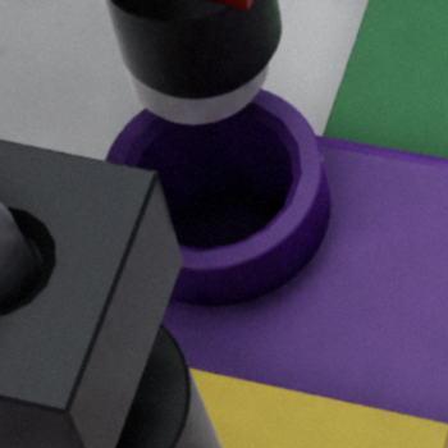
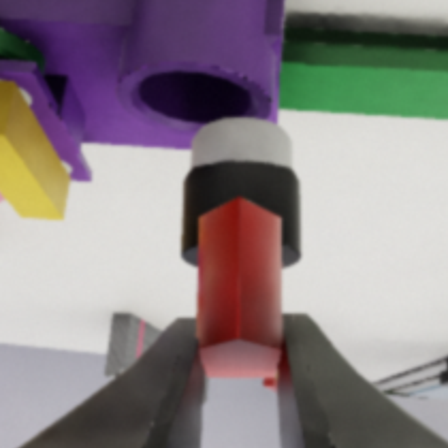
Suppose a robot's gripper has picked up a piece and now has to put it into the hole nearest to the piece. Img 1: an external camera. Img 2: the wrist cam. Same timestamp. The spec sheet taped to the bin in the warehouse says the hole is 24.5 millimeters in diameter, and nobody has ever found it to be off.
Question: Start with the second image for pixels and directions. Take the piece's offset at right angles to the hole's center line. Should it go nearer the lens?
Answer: No
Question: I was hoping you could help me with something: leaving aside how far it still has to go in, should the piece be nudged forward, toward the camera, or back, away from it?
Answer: back
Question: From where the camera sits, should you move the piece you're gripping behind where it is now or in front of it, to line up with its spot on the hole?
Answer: Behind
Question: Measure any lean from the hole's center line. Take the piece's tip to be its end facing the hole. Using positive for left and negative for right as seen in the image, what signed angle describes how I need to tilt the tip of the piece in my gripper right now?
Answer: -4°
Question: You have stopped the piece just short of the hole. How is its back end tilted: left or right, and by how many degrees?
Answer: Right, 4°
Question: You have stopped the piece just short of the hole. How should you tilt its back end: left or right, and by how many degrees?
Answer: Left, 4°
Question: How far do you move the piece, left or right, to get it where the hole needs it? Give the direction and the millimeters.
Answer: 11 mm left
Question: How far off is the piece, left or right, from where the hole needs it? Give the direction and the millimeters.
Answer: 11 mm right
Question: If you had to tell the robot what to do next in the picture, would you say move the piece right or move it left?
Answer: I'd say move it left.
